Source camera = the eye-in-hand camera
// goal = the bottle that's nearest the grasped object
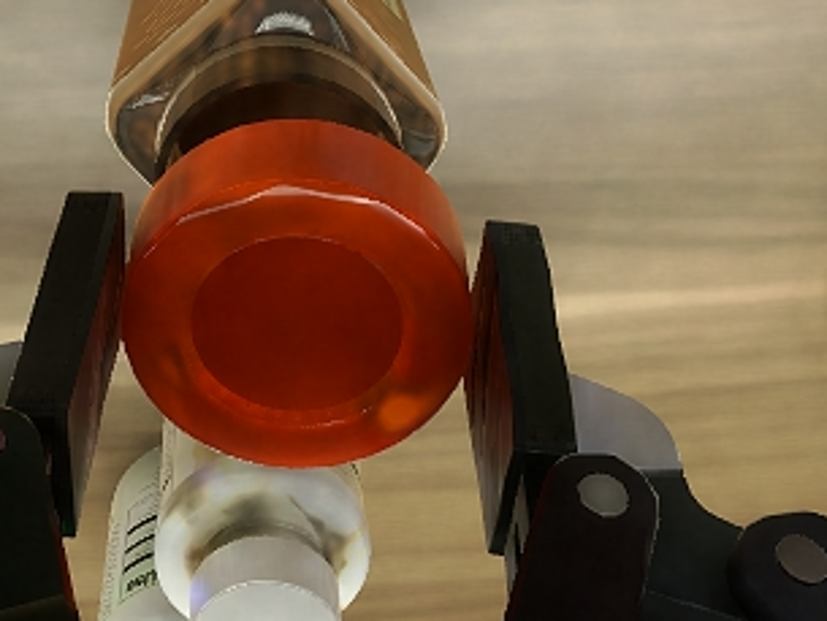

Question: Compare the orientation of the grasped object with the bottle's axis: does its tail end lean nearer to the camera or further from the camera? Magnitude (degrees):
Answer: Further, 3°

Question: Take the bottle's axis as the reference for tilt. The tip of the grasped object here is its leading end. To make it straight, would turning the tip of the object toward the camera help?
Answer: No

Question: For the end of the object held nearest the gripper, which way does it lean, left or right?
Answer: left

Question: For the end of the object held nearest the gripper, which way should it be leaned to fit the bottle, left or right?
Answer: right

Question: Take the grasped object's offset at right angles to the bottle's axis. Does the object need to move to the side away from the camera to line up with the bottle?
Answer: No
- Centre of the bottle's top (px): (282, 193)
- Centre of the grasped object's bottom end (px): (298, 268)
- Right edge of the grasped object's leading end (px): (467, 260)
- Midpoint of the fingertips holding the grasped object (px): (300, 247)
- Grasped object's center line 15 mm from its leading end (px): (297, 334)
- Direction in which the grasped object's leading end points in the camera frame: [0.01, -0.48, 0.87]
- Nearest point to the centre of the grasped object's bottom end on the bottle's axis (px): (286, 257)
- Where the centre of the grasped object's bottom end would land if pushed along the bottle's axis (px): (293, 203)
